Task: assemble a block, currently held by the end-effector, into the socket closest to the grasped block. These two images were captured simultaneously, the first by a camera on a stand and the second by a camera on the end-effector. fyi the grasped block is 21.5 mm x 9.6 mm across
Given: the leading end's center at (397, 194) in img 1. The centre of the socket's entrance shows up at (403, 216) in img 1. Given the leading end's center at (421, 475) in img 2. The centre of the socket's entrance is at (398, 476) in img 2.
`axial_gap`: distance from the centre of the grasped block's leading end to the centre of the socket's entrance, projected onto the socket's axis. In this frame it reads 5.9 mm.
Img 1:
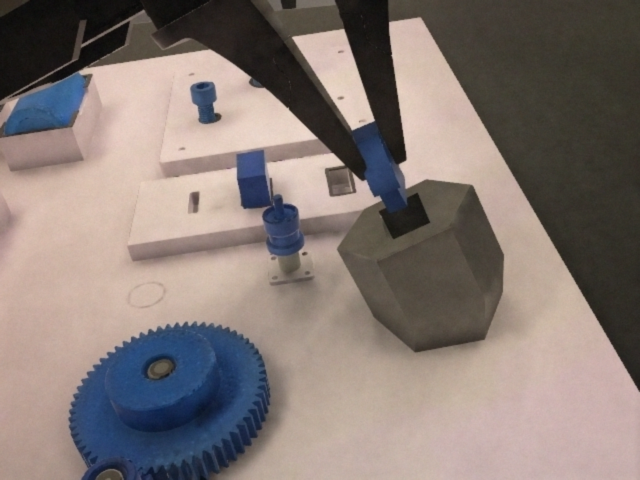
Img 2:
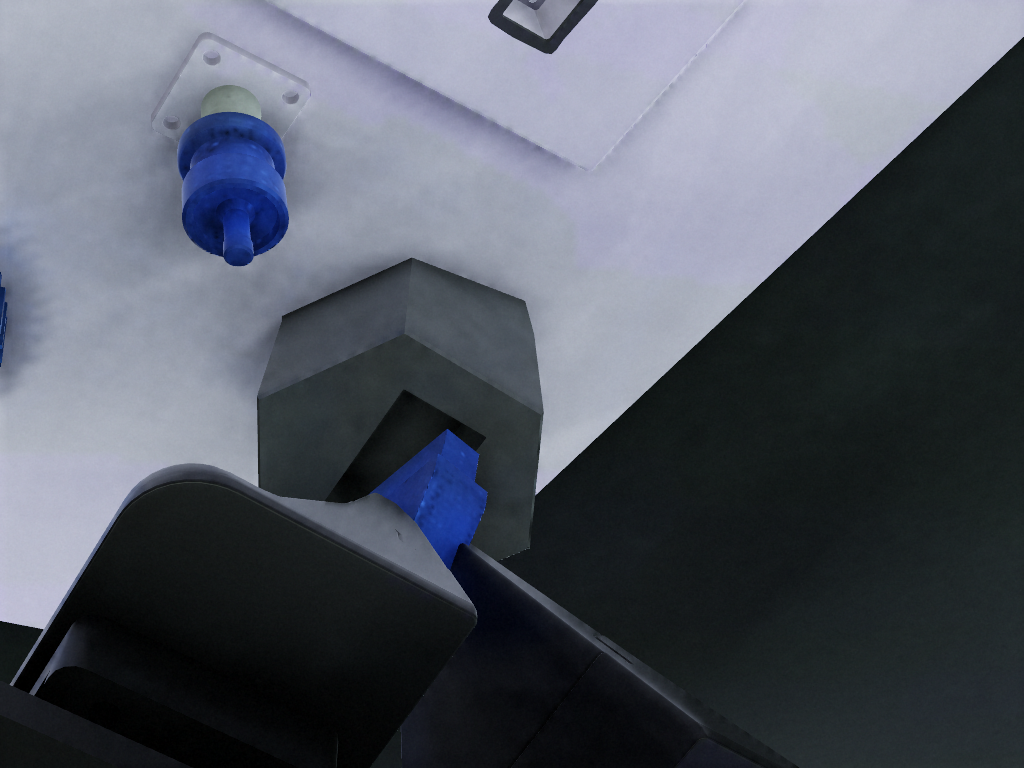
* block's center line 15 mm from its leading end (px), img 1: (379, 160)
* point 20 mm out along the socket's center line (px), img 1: (378, 166)
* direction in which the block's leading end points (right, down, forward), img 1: [0.45, 0.72, 0.52]
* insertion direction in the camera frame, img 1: [0.45, 0.81, 0.38]
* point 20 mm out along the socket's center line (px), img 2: (391, 549)
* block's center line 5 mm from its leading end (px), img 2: (417, 496)
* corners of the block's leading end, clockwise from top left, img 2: (365, 495), (447, 428), (479, 454), (397, 519)
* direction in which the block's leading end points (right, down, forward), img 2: [0.07, -0.56, 0.82]
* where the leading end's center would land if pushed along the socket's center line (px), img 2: (423, 455)
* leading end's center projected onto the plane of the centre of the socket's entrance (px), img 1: (404, 209)
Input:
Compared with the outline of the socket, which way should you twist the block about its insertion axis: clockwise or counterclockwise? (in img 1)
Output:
Twist it counterclockwise.
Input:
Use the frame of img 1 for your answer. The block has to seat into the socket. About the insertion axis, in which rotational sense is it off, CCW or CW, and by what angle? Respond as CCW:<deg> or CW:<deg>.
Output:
CW:9.5
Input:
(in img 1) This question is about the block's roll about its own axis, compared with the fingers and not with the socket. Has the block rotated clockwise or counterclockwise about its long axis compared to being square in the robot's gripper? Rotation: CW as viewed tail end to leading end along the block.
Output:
clockwise
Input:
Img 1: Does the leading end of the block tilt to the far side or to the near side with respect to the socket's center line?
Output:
far side
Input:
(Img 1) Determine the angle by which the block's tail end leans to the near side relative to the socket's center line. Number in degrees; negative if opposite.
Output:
9.5
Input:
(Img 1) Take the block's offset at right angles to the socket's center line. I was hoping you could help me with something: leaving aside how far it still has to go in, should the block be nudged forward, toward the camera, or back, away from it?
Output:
forward
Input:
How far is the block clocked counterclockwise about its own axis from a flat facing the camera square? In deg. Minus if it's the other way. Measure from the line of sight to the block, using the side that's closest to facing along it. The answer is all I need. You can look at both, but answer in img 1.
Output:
-12.5
